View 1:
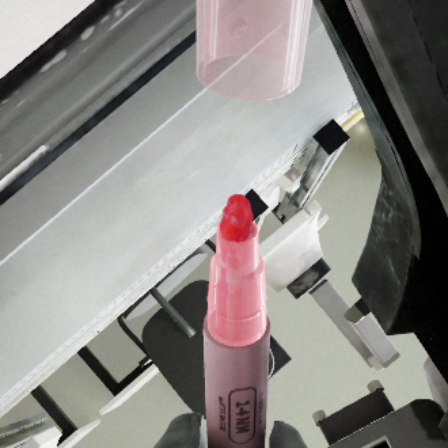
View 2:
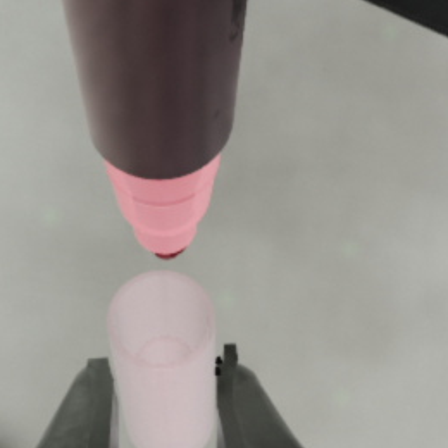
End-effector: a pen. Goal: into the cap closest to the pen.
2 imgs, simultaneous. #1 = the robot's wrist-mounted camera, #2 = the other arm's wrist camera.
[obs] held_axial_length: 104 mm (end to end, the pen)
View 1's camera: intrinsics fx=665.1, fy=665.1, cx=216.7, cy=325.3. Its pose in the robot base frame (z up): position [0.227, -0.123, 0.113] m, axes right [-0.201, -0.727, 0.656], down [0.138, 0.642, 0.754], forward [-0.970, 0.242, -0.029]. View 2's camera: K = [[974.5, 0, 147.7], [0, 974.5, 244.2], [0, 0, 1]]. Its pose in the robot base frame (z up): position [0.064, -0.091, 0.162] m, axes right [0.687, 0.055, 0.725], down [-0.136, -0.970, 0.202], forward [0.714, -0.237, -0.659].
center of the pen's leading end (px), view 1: (238, 195)
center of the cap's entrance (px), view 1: (248, 75)
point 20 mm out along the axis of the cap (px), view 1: (238, 209)
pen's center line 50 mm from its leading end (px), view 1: (236, 408)
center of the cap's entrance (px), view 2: (160, 319)
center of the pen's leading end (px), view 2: (168, 250)
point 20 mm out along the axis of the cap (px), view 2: (153, 241)
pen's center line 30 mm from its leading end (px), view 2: (162, 89)
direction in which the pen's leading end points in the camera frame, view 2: [0.03, 0.40, 0.92]
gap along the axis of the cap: 16.5 mm
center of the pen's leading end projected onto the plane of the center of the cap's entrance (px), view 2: (172, 313)
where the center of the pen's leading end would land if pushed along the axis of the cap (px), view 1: (247, 81)
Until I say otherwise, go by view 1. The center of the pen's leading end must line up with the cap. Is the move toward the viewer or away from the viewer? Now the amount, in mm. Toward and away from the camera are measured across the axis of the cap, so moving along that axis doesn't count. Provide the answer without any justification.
away, 1.5 mm
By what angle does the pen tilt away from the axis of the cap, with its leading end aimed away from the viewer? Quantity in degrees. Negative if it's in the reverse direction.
-1
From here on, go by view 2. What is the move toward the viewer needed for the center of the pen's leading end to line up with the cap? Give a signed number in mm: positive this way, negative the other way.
0.6
